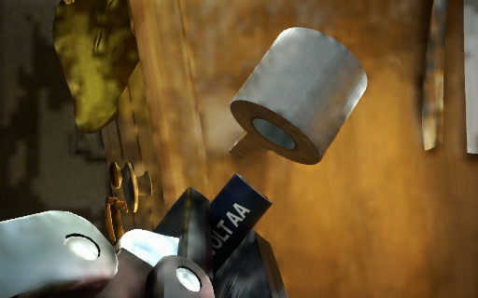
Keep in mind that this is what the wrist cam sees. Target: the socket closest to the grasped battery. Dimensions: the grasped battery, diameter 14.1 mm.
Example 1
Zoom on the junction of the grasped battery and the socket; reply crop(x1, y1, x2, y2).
crop(150, 68, 380, 298)
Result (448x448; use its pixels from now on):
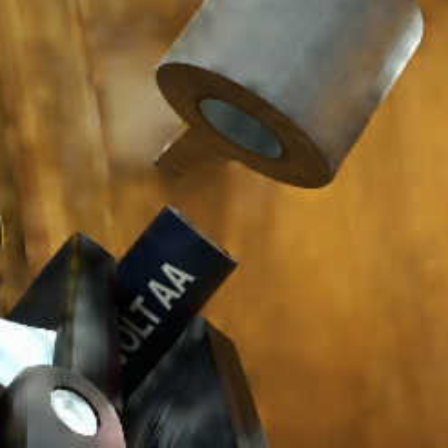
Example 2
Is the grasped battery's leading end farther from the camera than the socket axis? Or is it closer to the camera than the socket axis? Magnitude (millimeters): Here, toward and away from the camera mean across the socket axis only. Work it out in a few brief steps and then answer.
Leading end at (203, 232), socket at (240, 128)
Gap along the axis ≈ 18.6 mm
Pushed straight in, it lands at (268, 133)
Its miss has a component of 11.4 px closer to the camera
Scale that way ≈ 2.09 px/mm
Offset = 11.4 / 2.09 = 5.5 mm
Answer: 5.5 mm closer
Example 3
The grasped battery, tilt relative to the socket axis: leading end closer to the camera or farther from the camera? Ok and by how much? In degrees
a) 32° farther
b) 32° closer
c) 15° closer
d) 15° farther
c
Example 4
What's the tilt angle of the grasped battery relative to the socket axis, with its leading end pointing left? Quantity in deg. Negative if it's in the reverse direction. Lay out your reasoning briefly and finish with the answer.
Leading end at (203, 232)
10 mm back along its center line: (161, 284)
If it were straight, that would be at (166, 288)
The difference has a component of 6.6 px left
At about 6.81 px/mm, that's 6.6 / 6.81 = 1.0 mm
Its rear end leans asin(1.0 / 10) = 6° that way, so its leading end points right
Answer: -6
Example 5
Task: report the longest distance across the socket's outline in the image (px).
95
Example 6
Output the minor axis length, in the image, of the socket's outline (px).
31
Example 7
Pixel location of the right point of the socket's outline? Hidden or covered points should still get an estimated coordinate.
(280, 155)
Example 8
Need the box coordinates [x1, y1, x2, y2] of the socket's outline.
[200, 98, 281, 157]
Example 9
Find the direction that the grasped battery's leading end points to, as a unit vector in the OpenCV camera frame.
[0.63, -0.77, -0.02]
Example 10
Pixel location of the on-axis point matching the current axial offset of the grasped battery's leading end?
(176, 222)
